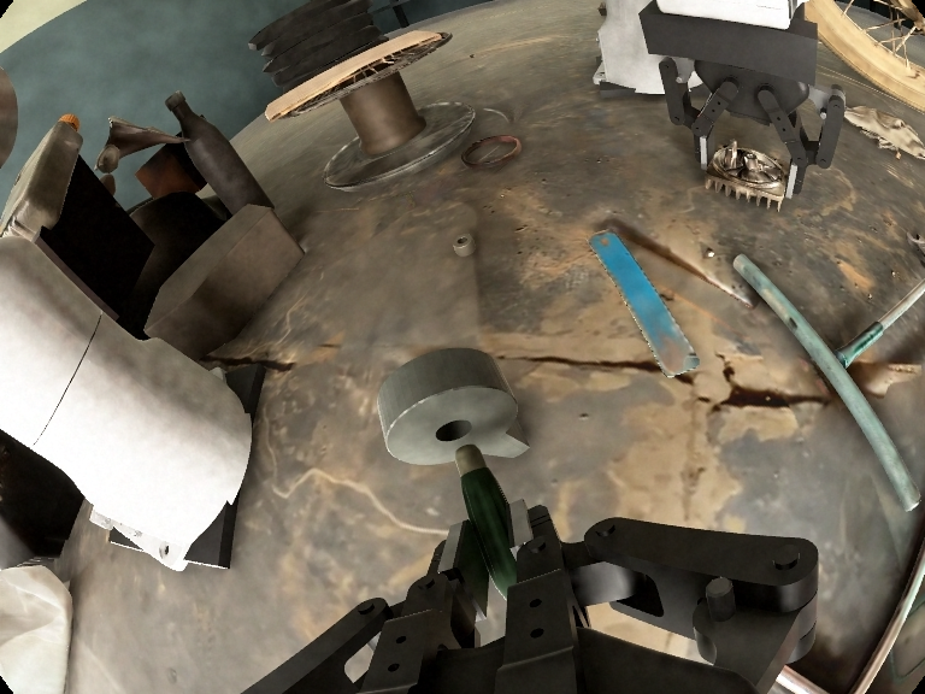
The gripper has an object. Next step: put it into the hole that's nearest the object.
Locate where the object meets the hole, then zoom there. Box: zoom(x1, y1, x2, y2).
zoom(350, 410, 530, 590)
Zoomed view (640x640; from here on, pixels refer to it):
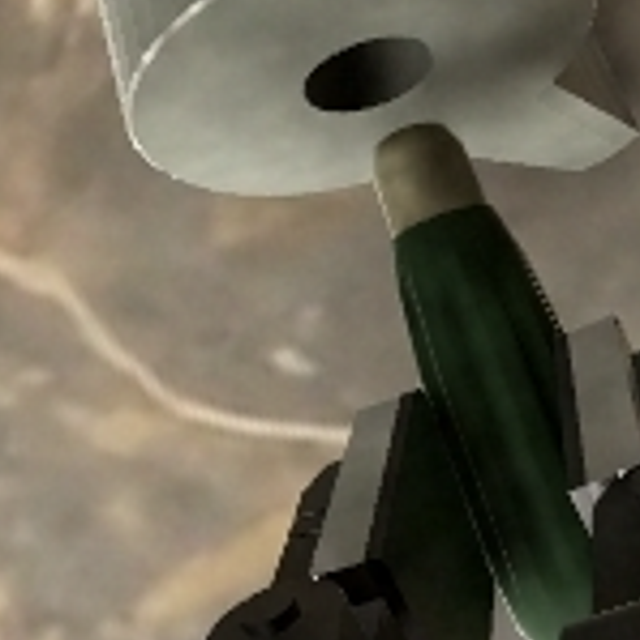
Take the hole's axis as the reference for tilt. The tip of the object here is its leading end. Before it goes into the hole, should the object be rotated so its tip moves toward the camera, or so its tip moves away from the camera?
It should be rotated so its tip moves away from the camera.
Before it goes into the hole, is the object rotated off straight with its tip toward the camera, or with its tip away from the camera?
It's rotated with its tip toward the camera.
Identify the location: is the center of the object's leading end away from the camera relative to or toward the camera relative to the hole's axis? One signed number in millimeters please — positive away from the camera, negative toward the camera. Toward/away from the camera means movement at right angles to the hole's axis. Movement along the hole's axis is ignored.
2
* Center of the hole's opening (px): [368, 75]
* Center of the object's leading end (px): [407, 131]
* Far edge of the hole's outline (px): [379, 105]
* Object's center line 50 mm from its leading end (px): [562, 537]
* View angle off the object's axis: 71 deg
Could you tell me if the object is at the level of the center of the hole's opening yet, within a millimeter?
No
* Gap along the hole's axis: 8 mm
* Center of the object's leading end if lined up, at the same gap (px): [387, 129]
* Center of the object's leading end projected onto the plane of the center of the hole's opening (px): [387, 77]
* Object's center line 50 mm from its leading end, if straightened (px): [558, 533]
